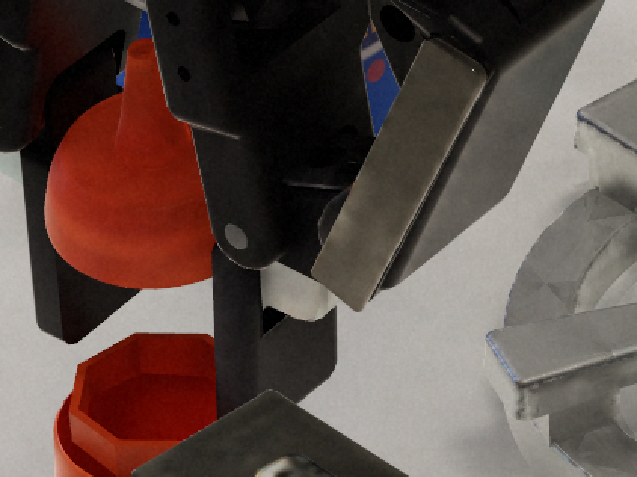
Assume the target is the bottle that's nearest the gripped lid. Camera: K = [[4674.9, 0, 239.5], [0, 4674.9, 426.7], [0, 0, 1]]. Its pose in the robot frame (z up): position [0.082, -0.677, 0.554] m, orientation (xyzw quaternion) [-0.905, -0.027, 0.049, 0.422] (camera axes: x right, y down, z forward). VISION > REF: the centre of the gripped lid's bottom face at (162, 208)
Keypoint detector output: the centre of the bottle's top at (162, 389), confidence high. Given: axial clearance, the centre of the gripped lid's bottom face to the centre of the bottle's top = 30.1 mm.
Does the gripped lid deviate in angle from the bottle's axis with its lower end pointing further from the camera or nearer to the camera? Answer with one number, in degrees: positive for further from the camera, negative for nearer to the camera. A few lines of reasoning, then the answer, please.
If it were straight, the gripped lid would be seen about 53° from end-on
It's seen about 47° from end-on
Its upper end leans 53 - 47 = 6° nearer to the camera, so its lower end points further from the camera
=> 6

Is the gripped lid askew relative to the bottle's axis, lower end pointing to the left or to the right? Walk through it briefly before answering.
Lower end at (162, 208)
30 mm back along its center line: (136, 60)
If it were straight, that would be at (146, 45)
The difference has a component of 11.3 px to the left
At about 6.85 px/mm, that's 11.3 / 6.85 = 1.6 mm
Its upper end leans asin(1.6 / 30) = 3° that way, so its lower end points to the right
=> right

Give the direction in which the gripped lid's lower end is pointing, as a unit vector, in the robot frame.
[0.04, 0.12, -0.99]

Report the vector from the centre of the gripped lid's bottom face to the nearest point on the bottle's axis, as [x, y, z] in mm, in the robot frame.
[-1.7, -6.1, 0.0]

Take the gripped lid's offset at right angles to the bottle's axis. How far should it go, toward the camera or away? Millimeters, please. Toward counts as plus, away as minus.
+5.8 mm

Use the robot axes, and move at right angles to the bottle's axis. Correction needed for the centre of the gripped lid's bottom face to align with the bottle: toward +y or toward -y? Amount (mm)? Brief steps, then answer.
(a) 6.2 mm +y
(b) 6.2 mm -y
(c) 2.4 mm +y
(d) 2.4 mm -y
Move to the right ≈ -2.7 mm, along [0.99, 0.16, 0.00]
Move further from the camera ≈ -5.8 mm, along [-0.16, 0.99, 0.00]
y: -2.7 × 0.16 + -5.8 × 0.99 = -6.2 mm
=> b

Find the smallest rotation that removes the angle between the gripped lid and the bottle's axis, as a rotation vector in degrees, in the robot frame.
[-7, 2, 0]

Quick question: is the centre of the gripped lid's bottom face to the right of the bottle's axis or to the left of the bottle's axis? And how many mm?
2.7 mm right
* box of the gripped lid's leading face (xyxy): [45, 128, 278, 291]
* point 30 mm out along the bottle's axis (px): (146, 234)
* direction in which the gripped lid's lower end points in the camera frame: [0.11, 0.69, 0.72]
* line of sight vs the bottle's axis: 51°
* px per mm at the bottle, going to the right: 6.5
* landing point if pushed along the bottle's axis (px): (177, 364)
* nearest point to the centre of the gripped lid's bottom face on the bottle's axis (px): (146, 233)
